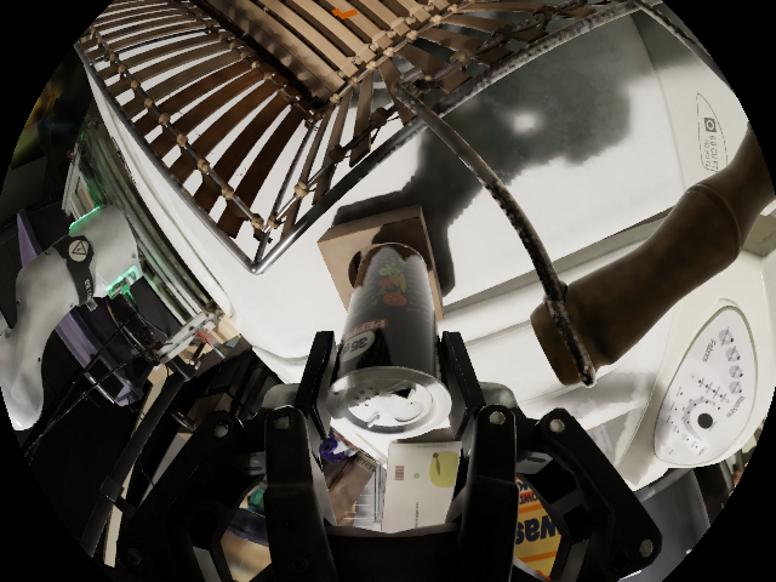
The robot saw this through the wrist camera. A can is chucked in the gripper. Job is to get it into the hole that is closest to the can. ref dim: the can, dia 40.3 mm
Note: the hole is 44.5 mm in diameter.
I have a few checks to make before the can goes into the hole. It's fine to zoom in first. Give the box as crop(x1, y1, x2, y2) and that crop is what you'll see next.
crop(190, 160, 530, 500)
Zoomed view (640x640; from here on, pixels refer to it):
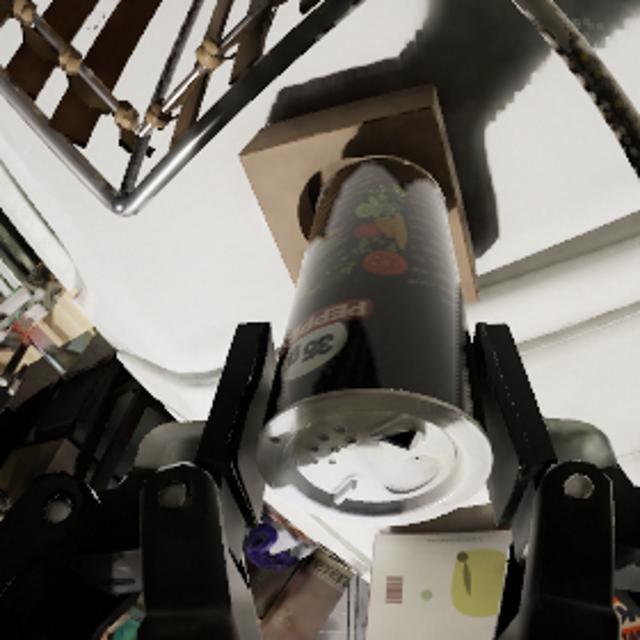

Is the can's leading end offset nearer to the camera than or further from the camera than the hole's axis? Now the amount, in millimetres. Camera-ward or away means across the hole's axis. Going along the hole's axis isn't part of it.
nearer, 9 mm

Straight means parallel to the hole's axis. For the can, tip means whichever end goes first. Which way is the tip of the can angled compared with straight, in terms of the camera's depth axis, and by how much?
Away from the camera, 2.6°

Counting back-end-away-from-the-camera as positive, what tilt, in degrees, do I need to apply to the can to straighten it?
2.6 degrees

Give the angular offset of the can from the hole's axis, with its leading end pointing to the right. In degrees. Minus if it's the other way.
-4.3

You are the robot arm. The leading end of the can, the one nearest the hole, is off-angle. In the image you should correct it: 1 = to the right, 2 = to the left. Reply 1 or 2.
1

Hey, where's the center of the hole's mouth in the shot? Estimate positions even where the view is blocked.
(361, 218)

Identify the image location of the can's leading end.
(381, 215)

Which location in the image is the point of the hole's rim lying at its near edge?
(374, 159)

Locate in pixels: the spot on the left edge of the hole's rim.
(298, 204)

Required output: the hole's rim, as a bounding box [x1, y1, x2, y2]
[298, 157, 427, 272]

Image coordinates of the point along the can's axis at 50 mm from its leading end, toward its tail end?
(378, 317)

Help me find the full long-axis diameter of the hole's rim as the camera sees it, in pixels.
131 px

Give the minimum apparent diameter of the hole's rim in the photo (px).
113 px

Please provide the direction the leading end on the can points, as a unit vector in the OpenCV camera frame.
[0.03, -0.51, 0.86]

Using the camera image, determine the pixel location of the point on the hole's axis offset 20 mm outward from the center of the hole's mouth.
(353, 250)

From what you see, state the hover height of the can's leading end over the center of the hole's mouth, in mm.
12 mm

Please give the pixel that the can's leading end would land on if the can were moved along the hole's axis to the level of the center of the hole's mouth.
(384, 198)

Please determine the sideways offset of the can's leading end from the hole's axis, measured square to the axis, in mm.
11 mm

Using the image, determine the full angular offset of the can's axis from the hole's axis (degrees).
5.0°
